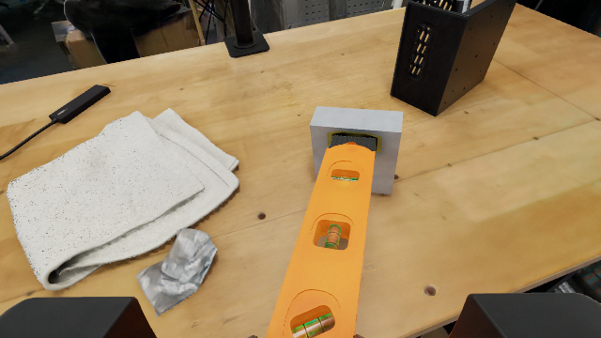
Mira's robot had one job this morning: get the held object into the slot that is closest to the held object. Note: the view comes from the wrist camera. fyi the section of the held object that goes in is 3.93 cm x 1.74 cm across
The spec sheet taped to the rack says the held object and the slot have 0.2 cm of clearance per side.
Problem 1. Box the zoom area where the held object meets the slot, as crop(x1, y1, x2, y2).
crop(260, 100, 450, 290)
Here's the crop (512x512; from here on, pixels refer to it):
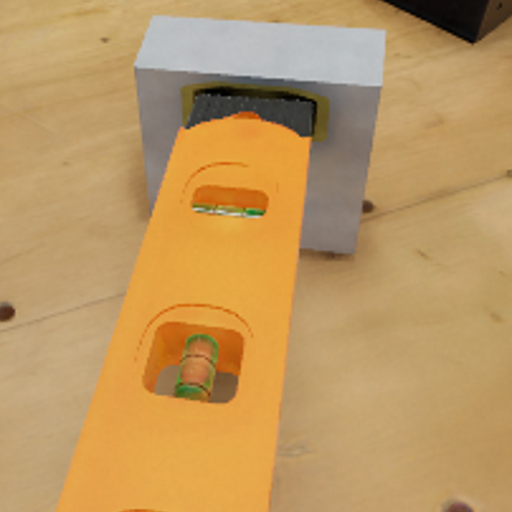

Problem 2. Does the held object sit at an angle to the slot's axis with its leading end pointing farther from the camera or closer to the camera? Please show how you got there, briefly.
If it were straight, the held object would be seen about 41° from end-on
It's seen about 34° from end-on
Its tail end leans 41 - 34 = 7° closer to the camera, so its leading end points farther from the camera
Answer: Farther

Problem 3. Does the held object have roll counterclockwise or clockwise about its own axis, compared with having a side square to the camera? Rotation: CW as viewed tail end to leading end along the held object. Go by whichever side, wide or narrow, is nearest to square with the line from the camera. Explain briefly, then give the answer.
Across its leading end, its midline runs from x=197, y=103 to x=312, y=110
Square to the camera, that would run from x=197, y=96 to x=311, y=118
So it's rolled about 9° counterclockwise
Answer: Counterclockwise

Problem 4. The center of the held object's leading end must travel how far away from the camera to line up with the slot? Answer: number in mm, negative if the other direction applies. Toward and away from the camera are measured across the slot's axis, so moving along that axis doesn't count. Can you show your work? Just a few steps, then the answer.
Leading end at x=253, y=106, slot at x=253, y=112
Gap along the axis ≈ 3.9 mm
Pushed straight in, it lands at x=255, y=99
Its miss has a component of 13.0 px closer to the camera
Scale that way ≈ 2.16 px/mm
Offset = 13.0 / 2.16 = 6.0 mm
Answer: 6.0
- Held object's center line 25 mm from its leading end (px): x=244, y=149
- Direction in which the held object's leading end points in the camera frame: [0.25, -0.62, 0.75]
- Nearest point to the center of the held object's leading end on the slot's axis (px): x=251, y=119
